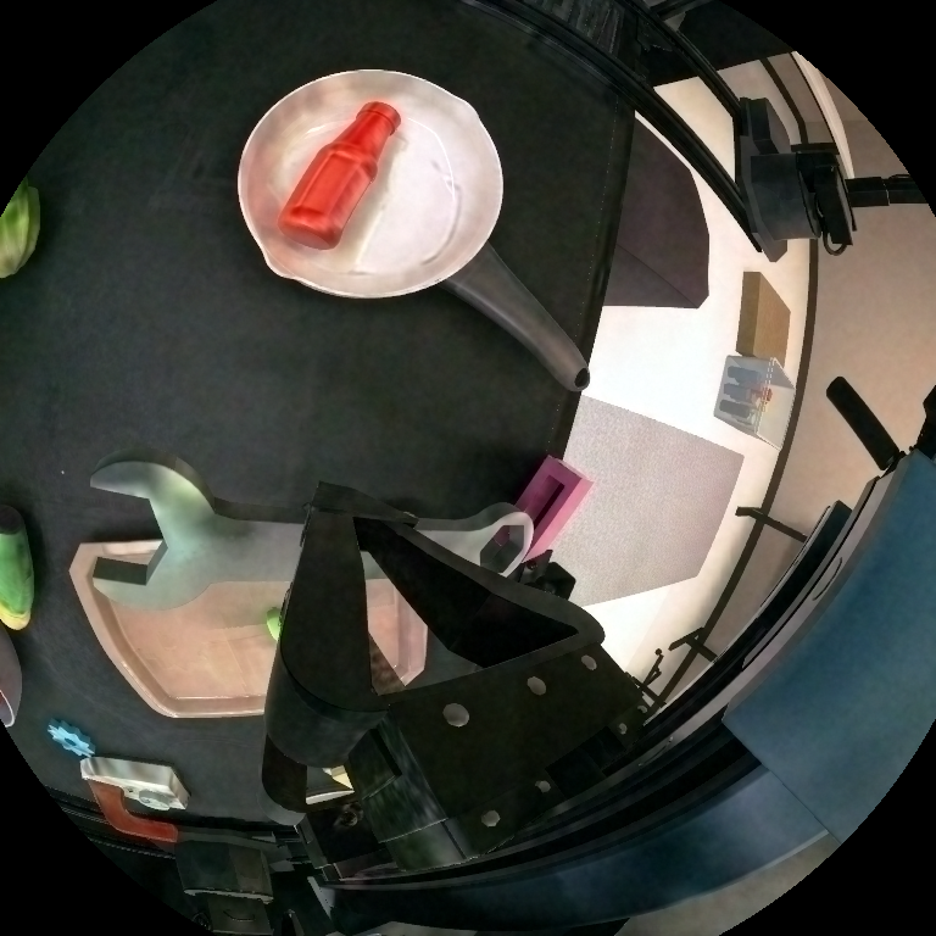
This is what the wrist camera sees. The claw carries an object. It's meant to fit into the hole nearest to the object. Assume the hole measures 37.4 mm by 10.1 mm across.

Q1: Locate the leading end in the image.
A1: (521, 544)
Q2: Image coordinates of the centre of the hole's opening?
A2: (536, 510)
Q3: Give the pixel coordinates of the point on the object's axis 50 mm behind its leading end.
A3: (439, 546)
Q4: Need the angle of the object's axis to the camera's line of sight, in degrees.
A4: 37 degrees
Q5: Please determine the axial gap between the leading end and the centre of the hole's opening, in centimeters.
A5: 1.5 cm
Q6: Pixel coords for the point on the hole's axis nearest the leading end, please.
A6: (526, 511)
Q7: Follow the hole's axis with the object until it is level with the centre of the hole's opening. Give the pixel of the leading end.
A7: (531, 540)
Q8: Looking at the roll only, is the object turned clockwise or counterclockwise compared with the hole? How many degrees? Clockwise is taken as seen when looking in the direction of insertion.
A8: counterclockwise, 10 degrees
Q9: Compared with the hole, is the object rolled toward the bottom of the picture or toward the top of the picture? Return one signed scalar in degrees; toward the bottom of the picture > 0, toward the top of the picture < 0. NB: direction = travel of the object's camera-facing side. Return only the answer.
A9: -10
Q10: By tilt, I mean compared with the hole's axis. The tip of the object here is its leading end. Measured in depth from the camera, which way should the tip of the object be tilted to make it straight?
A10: Away from the camera
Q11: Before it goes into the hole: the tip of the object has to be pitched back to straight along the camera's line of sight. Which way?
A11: Away from the lens
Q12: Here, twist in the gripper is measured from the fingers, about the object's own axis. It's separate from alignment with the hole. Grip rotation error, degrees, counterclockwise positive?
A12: +10°
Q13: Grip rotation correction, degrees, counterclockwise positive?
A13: -10°
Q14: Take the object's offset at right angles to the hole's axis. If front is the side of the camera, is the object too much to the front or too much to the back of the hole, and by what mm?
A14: Too much to the back, 6 mm.
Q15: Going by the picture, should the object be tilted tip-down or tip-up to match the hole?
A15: tip-up
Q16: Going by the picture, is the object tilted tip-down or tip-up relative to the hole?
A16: tip-down
